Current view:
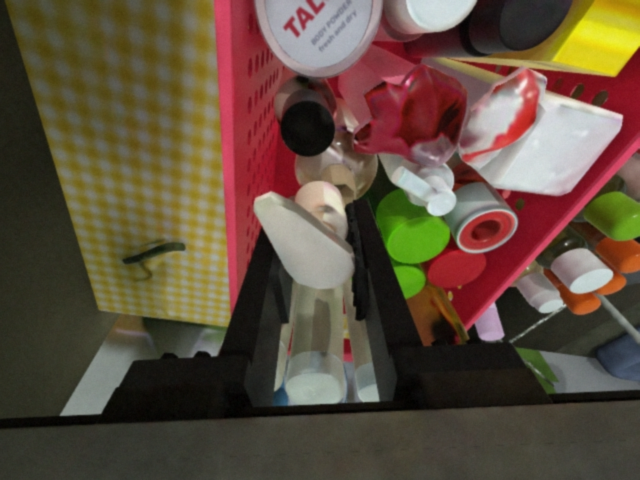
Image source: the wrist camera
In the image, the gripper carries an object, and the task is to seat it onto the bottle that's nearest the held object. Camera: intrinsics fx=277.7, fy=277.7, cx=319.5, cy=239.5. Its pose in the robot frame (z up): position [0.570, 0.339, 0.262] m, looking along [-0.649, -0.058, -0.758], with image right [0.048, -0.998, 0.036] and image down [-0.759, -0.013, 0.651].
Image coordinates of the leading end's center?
(318, 202)
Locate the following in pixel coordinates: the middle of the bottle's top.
(339, 196)
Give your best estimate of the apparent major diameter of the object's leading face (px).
47 px
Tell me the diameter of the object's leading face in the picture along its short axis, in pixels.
40 px
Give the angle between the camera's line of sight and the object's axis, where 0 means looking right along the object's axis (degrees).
33°
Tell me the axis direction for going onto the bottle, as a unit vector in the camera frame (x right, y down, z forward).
[-0.04, -0.65, 0.76]
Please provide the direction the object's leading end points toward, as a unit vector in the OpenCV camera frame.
[-0.04, -0.66, 0.75]
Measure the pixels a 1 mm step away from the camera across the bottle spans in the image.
1.5
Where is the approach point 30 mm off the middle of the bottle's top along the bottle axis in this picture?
(345, 229)
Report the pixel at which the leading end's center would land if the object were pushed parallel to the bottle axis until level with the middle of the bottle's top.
(317, 185)
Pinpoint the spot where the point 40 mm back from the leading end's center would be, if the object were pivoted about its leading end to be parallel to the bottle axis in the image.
(321, 258)
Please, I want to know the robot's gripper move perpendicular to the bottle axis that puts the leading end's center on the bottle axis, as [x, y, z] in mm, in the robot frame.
[-7.0, -12.8, 0.0]
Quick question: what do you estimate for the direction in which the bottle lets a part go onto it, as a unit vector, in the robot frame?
[0.00, 0.00, -1.00]
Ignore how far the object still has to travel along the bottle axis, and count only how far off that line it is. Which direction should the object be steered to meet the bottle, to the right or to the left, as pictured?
It should be steered to the right.
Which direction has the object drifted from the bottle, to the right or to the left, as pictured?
It has drifted to the left.
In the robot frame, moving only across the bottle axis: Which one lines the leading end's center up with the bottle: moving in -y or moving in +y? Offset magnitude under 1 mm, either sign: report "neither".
-y
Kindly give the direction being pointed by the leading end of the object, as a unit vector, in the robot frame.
[0.01, 0.01, -1.00]
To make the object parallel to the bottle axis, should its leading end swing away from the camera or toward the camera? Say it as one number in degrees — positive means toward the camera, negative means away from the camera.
0
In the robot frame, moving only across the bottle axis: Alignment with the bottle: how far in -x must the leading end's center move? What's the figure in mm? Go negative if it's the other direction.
+7
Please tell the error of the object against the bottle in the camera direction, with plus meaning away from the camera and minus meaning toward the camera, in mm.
-9 mm
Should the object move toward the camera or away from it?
away
